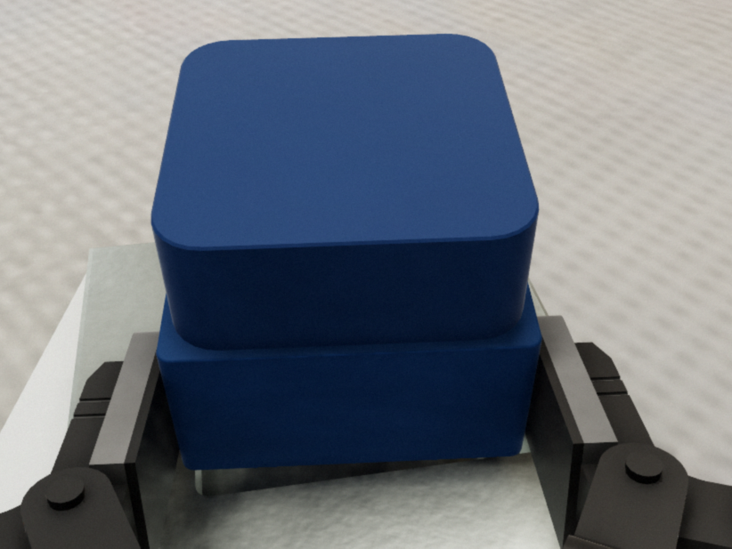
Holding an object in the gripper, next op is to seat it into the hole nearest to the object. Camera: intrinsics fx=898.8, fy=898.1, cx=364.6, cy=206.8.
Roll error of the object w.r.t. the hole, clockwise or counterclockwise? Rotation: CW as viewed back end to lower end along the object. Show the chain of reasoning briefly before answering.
Across its lower end, its midline runs from (197, 338) to (497, 326)
Matched to the hole, that would run from (196, 353) to (493, 312)
So it's rolled about 7° clockwise
=> Clockwise
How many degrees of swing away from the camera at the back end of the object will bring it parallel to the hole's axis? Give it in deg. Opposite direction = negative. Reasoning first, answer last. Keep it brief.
If it were straight, the object would be seen about 47° from end-on
It's seen about 41° from end-on
Its back end leans 47 - 41 = 6° closer to the camera, so its lower end points farther from the camera
=> +6
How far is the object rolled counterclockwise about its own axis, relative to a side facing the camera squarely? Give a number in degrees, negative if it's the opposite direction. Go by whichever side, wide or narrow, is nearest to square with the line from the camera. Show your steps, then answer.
Across its lower end, its midline runs from (197, 338) to (497, 326)
Square to the camera, that would run from (197, 337) to (497, 327)
So it's rolled about 1° counterclockwise
=> +1
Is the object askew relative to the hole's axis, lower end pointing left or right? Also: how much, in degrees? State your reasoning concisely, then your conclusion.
Lower end at (348, 332)
50 mm back along its center line: (342, 144)
If it were straight, that would be at (347, 127)
The difference has a component of 4.9 px left
At about 5.61 px/mm, that's 4.9 / 5.61 = 0.9 mm
Its back end leans asin(0.9 / 50) = 1° that way, so its lower end points right
=> 1 degree right
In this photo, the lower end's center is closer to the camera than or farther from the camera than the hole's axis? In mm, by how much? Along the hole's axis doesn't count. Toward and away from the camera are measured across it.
2.8 mm closer
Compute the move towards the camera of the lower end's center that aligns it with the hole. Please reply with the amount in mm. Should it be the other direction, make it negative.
-2.8
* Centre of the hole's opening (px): (349, 348)
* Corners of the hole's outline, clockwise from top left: (189, 269), (459, 241), (551, 449), (195, 498)
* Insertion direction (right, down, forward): [-0.01, 0.82, 0.57]
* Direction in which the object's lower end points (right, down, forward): [0.01, 0.76, 0.66]
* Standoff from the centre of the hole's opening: 7.3 mm
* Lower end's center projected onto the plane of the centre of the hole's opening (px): (348, 357)
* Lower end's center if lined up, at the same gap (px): (349, 323)
